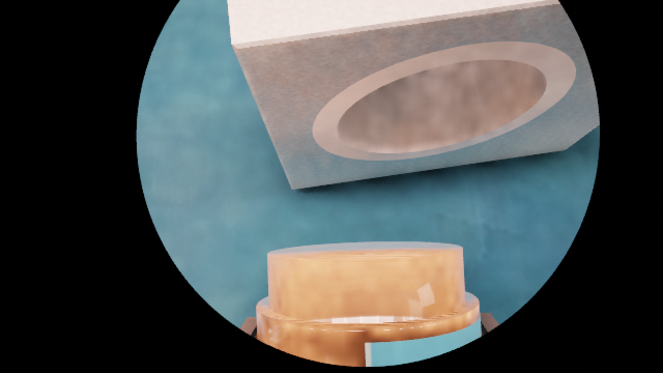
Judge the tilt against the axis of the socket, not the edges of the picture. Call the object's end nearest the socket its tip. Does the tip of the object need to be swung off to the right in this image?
No.
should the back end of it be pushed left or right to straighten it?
right
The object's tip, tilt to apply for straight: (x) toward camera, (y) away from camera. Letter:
y
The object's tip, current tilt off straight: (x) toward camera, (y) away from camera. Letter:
x
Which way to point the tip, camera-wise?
Away from the camera.
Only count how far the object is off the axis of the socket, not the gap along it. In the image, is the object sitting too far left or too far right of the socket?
Left
